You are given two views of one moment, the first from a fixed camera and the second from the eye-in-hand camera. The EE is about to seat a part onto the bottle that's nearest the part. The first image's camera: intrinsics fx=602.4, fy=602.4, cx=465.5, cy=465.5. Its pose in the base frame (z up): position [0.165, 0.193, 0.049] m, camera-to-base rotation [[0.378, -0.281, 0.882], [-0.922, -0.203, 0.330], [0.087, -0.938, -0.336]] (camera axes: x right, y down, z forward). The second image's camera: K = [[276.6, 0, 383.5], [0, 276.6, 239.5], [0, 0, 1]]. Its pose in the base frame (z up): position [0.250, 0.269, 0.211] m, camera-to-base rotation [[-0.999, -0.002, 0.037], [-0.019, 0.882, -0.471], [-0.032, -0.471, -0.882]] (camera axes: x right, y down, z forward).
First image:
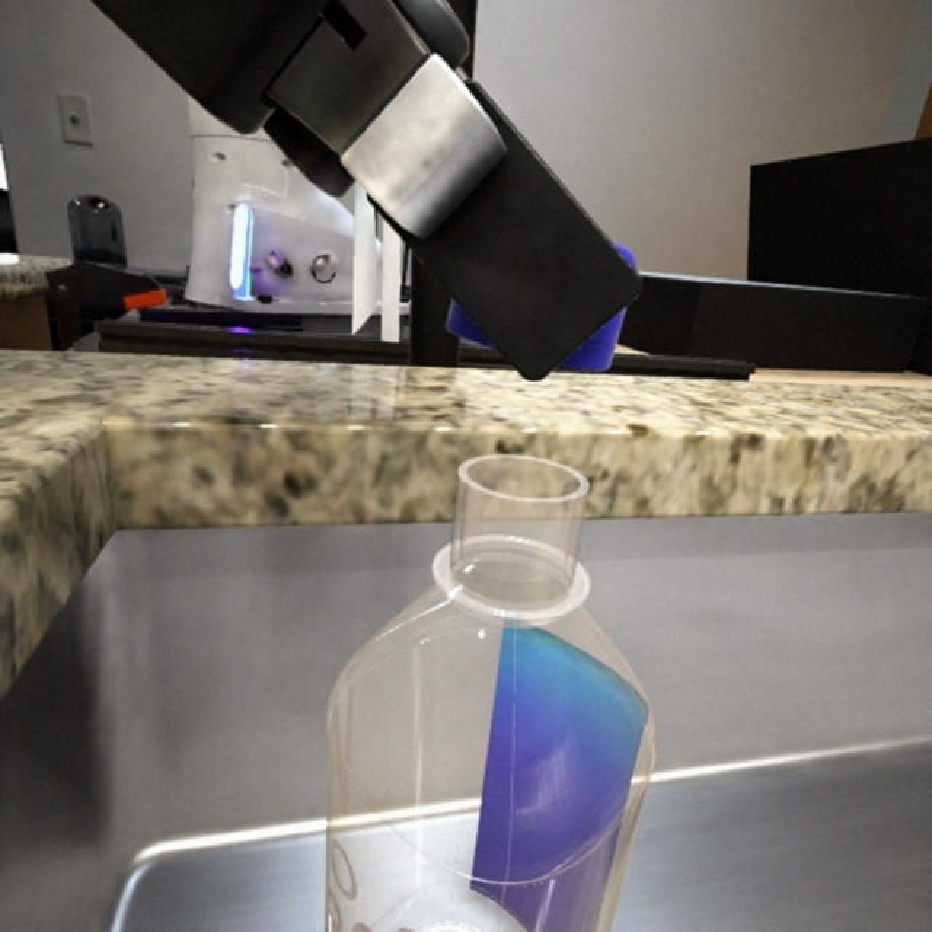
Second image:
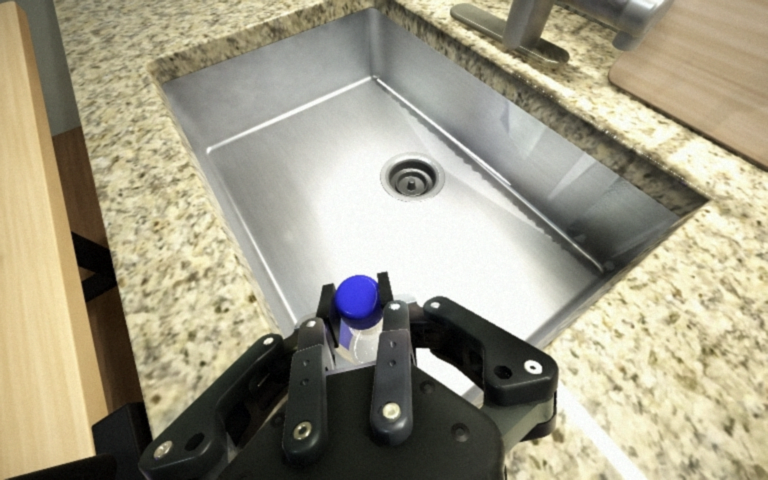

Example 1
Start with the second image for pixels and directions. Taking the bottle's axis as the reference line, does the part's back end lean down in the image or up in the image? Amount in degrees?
7° up
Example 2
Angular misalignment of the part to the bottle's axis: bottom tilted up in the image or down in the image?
Down
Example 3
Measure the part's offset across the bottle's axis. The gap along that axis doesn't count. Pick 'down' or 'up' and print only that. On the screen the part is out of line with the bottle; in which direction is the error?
down
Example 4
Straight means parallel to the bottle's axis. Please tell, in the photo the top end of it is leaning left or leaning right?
left
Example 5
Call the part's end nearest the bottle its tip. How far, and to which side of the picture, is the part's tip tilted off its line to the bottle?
4° to the right
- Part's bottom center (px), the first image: (526, 347)
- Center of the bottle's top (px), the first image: (523, 476)
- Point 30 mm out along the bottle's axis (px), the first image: (543, 316)
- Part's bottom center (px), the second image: (362, 307)
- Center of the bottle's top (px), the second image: (365, 312)
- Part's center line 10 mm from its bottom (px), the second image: (360, 300)
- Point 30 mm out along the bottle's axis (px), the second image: (361, 301)
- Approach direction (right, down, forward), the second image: [0.03, 0.47, 0.88]
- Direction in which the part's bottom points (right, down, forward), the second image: [0.10, 0.58, 0.81]
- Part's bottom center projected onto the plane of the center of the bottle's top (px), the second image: (366, 315)
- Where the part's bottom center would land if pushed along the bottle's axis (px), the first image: (511, 474)
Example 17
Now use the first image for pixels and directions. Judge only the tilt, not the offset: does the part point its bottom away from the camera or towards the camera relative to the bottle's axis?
Towards
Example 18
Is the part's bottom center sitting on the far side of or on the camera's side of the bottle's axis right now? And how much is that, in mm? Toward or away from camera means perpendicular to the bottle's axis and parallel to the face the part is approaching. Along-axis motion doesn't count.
0 mm
